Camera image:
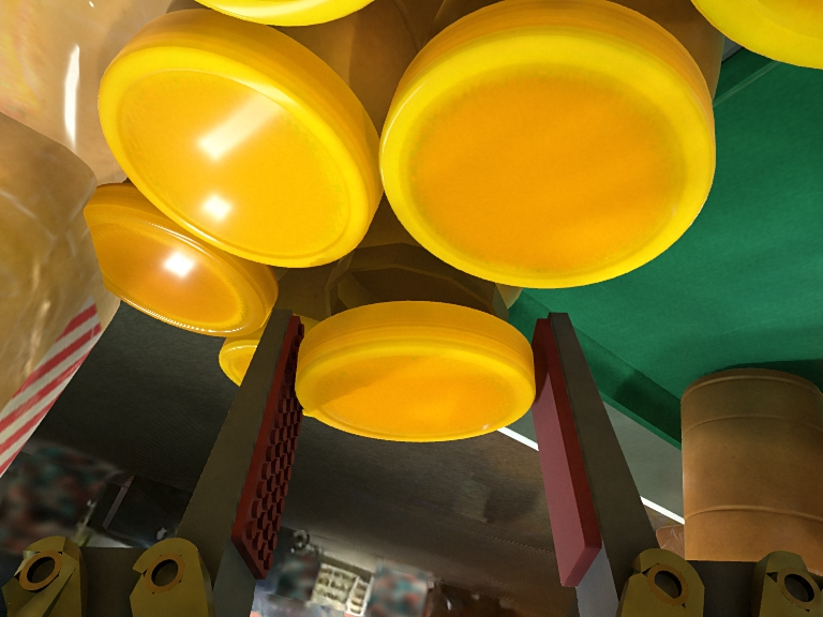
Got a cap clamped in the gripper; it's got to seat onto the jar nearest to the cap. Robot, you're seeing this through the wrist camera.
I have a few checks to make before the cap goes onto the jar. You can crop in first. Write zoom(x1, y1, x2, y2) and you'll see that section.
zoom(240, 130, 630, 520)
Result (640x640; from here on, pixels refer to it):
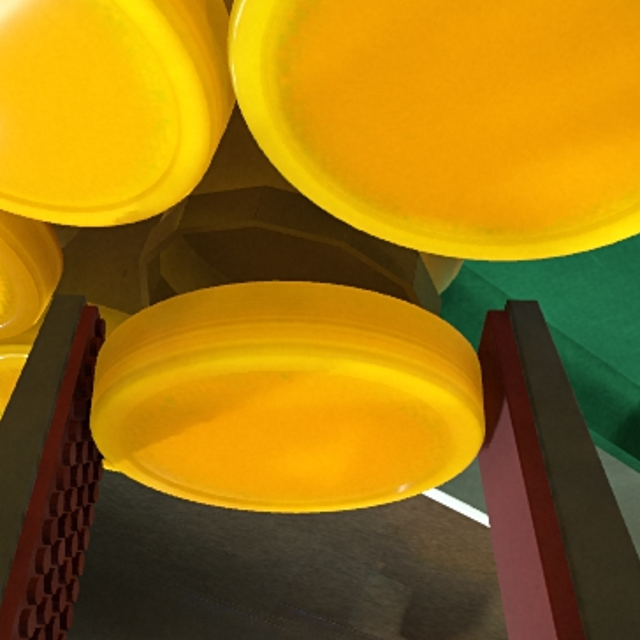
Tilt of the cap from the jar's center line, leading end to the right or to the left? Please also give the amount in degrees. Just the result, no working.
12.1 deg left
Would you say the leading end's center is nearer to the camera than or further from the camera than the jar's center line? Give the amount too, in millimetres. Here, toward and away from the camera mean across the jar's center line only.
6.7 mm nearer
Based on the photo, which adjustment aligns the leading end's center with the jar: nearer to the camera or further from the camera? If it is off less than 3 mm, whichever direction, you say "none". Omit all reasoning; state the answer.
further
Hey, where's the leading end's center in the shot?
(287, 387)
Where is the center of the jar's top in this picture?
(281, 319)
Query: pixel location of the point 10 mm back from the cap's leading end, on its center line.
(286, 447)
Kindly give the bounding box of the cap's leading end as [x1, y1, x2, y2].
[96, 281, 480, 460]
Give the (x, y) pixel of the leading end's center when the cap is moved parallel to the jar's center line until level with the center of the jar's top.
(309, 305)
